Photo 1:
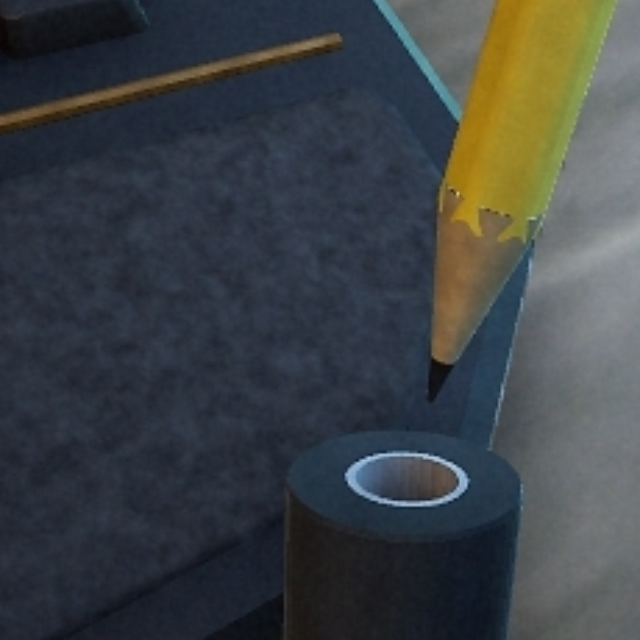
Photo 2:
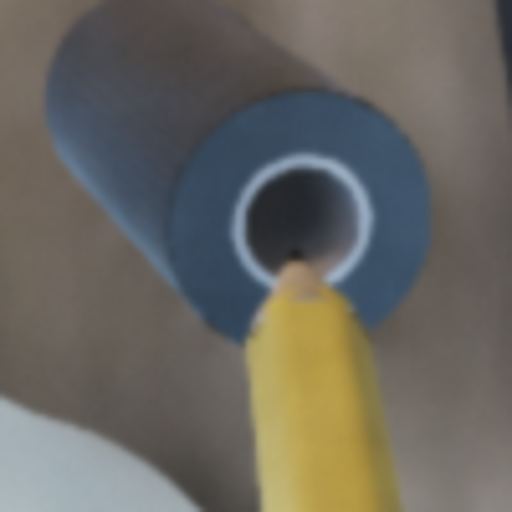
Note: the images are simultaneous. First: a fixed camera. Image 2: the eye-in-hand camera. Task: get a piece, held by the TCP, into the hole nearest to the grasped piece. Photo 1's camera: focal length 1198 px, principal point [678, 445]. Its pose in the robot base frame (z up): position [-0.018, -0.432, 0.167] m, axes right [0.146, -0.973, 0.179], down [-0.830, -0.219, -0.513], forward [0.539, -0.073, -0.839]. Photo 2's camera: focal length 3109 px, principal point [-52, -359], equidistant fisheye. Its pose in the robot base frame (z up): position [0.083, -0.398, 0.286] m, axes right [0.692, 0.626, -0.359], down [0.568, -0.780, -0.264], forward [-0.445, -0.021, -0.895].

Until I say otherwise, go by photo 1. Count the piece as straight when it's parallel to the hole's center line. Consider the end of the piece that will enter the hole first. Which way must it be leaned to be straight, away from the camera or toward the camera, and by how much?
Toward the camera, 6°
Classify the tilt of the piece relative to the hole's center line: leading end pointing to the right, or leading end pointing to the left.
left
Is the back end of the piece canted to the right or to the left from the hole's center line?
right
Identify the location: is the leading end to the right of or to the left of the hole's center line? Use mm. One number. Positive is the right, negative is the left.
1.3
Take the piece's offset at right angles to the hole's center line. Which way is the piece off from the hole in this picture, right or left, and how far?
Right, 1.3 mm
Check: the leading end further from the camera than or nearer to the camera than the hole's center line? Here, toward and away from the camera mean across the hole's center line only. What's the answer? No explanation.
nearer
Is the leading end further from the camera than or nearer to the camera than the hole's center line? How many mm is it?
2.2 mm nearer
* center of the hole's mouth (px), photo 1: [407, 478]
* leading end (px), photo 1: [429, 401]
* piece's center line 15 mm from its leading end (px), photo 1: [485, 226]
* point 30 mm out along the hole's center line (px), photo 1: [432, 103]
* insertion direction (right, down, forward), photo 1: [-0.15, 0.90, 0.41]
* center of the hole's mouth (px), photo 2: [302, 224]
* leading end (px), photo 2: [294, 253]
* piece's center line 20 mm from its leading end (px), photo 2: [311, 369]
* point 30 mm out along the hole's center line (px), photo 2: [425, 330]
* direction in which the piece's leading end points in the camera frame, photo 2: [0.05, -0.16, 0.99]
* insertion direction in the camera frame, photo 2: [-0.13, -0.03, 0.99]
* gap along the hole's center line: 7.9 mm
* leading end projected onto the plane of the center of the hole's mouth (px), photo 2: [266, 228]
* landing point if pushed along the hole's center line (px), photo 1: [423, 491]
